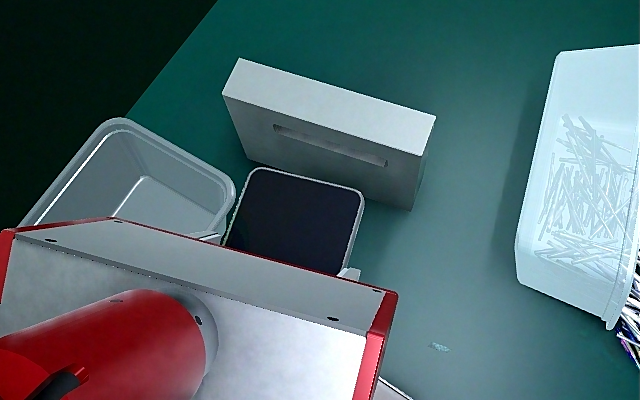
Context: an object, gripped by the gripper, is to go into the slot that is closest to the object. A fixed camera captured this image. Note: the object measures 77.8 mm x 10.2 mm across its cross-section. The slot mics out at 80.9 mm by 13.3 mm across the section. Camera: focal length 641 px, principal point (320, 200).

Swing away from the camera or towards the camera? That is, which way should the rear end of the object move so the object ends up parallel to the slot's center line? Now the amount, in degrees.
4° away
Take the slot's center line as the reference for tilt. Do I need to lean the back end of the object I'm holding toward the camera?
No.
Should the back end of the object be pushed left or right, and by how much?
Left, 4°
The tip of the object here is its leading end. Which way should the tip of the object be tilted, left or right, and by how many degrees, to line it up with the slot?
Right, 4 degrees
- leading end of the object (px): (309, 179)
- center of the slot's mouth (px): (329, 145)
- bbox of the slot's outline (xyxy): [272, 123, 388, 168]
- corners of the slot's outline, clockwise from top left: (272, 123), (388, 159), (387, 168), (274, 132)
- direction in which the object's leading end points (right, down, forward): [0.28, -0.88, 0.38]
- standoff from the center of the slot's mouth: 28 mm
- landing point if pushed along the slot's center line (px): (324, 142)
